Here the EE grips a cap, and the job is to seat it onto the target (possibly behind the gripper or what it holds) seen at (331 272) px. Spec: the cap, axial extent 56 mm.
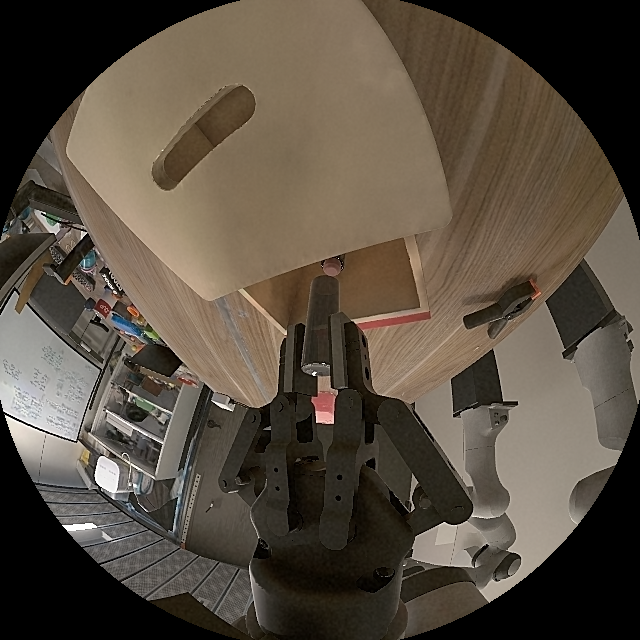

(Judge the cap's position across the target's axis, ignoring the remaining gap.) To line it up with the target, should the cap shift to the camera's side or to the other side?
the camera's side
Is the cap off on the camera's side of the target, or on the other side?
the other side
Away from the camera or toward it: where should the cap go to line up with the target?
Toward it
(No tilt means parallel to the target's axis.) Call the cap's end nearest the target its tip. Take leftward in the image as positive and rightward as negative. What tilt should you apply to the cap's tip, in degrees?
-5°
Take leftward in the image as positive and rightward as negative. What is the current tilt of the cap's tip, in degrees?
5°
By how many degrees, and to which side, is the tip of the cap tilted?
5° to the left
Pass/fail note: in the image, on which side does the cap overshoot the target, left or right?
Left
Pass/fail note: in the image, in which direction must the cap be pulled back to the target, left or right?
Right
